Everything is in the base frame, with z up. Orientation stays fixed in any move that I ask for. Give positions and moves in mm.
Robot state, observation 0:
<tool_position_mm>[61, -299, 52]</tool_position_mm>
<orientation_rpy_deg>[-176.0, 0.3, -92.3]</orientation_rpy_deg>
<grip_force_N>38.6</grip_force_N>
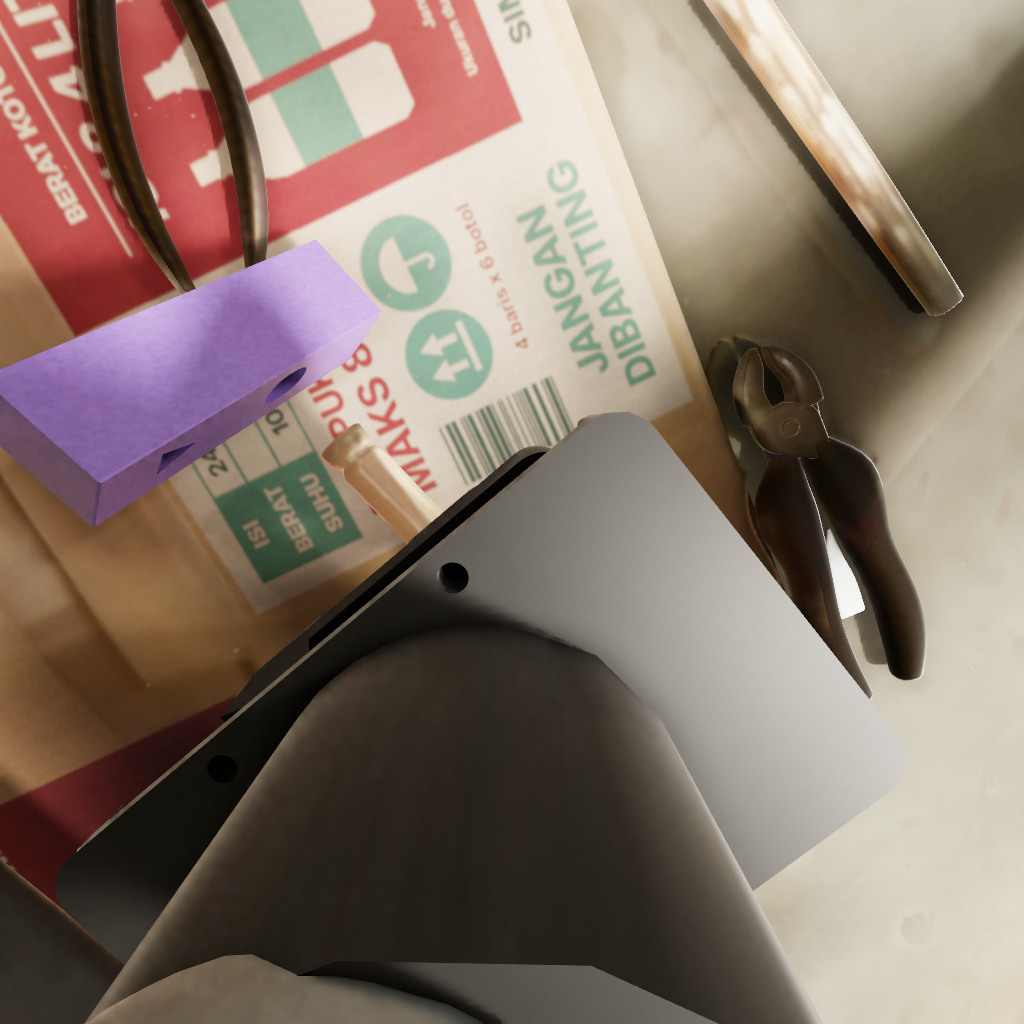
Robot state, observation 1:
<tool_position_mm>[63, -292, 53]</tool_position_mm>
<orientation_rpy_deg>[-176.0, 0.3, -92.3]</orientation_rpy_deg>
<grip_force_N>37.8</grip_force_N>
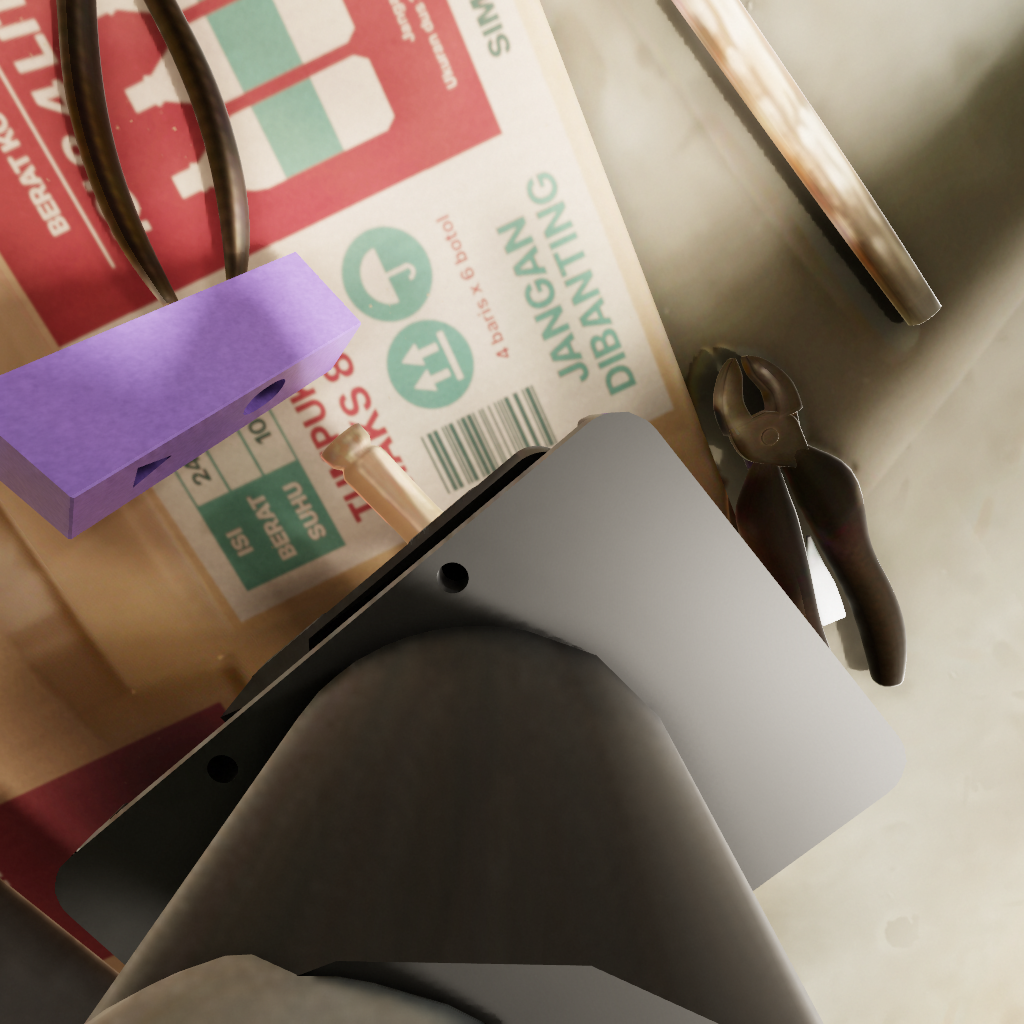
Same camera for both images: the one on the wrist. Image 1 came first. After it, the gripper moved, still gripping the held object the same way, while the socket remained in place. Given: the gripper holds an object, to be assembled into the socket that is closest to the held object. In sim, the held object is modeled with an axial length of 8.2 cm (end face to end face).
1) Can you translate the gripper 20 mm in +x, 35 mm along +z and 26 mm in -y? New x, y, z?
[83, -318, 88]
